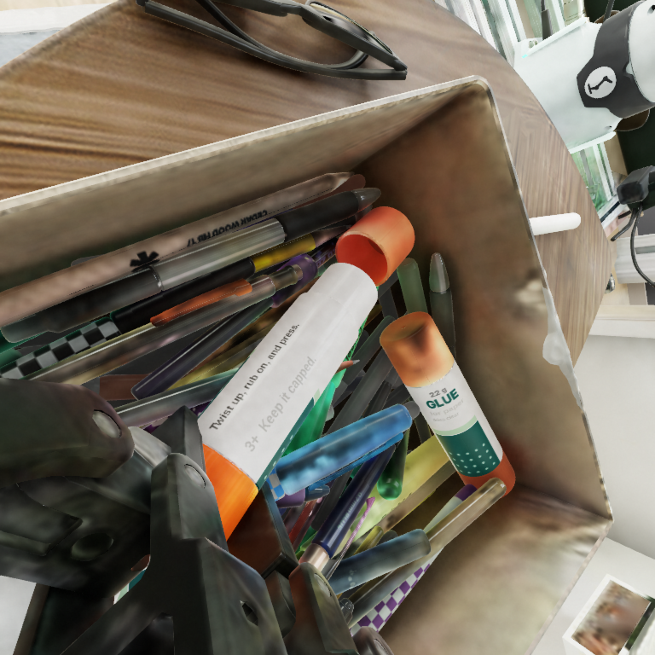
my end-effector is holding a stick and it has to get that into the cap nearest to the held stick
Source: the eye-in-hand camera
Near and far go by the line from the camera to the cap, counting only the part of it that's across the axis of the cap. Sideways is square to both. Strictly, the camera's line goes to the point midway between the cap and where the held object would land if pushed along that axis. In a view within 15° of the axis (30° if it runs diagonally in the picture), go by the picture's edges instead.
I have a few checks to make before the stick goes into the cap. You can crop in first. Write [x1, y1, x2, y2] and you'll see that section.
[160, 190, 470, 500]
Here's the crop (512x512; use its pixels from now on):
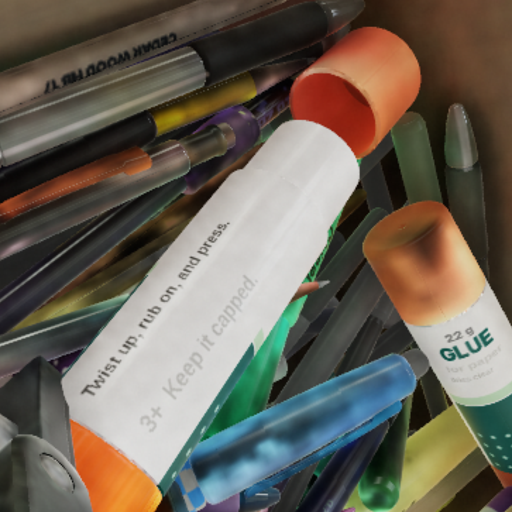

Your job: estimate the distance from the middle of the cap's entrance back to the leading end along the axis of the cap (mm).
14.9 mm

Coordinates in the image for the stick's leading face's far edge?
(293,181)

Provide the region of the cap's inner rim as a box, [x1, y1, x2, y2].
[292, 72, 375, 156]

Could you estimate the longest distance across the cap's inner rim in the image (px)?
96 px

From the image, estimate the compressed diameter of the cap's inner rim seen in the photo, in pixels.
69 px

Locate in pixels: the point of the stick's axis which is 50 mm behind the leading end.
(197,319)

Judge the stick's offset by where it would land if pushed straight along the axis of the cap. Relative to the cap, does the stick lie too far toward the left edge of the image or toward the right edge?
It lies too far toward the right edge.

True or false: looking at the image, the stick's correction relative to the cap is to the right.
False

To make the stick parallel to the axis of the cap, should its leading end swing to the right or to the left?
Right

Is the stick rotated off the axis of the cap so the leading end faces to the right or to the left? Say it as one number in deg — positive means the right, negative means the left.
-5

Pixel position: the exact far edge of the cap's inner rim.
(310,140)

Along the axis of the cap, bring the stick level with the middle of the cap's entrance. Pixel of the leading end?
(344,128)

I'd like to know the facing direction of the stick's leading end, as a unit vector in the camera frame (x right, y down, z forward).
[0.49, -0.68, 0.54]

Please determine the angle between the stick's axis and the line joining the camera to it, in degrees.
50°

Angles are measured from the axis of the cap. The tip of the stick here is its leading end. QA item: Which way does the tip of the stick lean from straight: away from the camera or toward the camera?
The tip leans 2° toward the camera.

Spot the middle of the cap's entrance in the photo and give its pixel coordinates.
(332,116)

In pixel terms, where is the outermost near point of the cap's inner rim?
(358,89)

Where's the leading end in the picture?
(314,160)
